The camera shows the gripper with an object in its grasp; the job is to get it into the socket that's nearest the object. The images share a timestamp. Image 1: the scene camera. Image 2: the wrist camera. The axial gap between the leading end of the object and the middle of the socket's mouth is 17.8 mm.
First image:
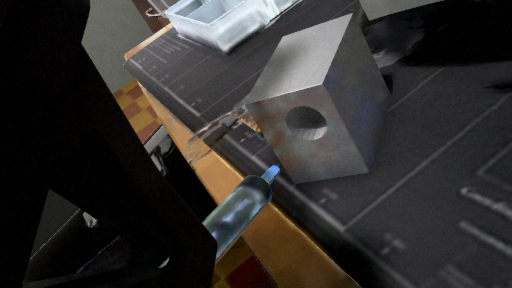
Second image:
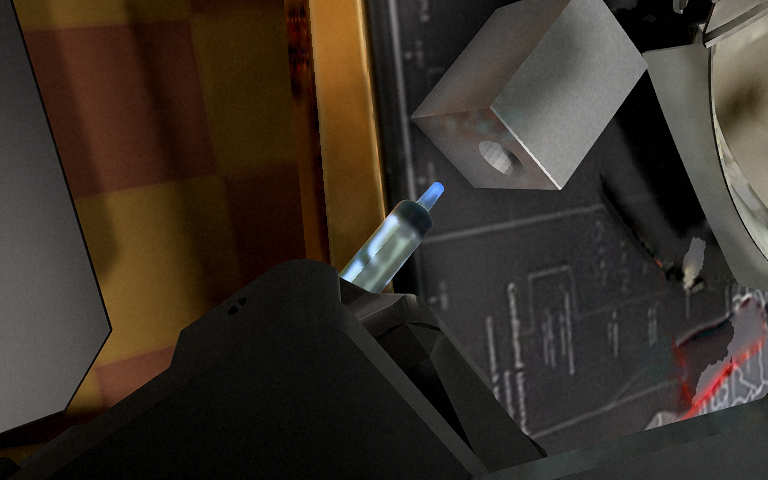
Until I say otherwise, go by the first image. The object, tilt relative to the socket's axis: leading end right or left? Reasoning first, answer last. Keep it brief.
Leading end at [276, 168]
30 mm back along its center line: [228, 221]
If it were straight, that would be at [246, 235]
The difference has a component of 21.8 px left
At about 3.25 px/mm, that's 21.8 / 3.25 = 6.7 mm
Its rear end leans asin(6.7 / 30) = 13° that way, so its leading end points right
=> right
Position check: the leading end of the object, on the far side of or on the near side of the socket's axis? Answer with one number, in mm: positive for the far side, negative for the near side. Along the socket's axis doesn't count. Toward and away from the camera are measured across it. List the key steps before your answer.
The first image: leading end at [276, 168], socket at [306, 123]
The second image: leading end at [439, 185], socket at [501, 159]
Let g be the gap along the axis, d the offset away from the first image's camera, and s the offset to the right in the first image
s ≈ -3.2 mm
In the first image it looks 18.5 mm out along the axis: 0.68 g + 0.74 d + 0.01 s = 18.5
In the second image it looks -9.4 mm across the axis (right is positive): -0.96 d + 0.28 s = -9.4
Solving: g = 17.6 mm, d = 8.9 mm
=> 8.9
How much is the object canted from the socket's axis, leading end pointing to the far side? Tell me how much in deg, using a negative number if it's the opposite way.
3
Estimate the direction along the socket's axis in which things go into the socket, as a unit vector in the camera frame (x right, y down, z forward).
[0.33, -0.65, 0.68]
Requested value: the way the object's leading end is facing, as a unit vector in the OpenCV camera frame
[0.52, -0.51, 0.69]
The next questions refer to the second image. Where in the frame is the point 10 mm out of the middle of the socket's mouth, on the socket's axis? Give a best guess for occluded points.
[481, 185]
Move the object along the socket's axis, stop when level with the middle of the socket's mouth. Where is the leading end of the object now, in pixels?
[475, 139]
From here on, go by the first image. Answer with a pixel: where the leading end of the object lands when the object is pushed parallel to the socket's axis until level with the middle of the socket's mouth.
[291, 136]
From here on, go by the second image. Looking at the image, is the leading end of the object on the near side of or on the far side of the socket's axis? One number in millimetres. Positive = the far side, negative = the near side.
-0.3
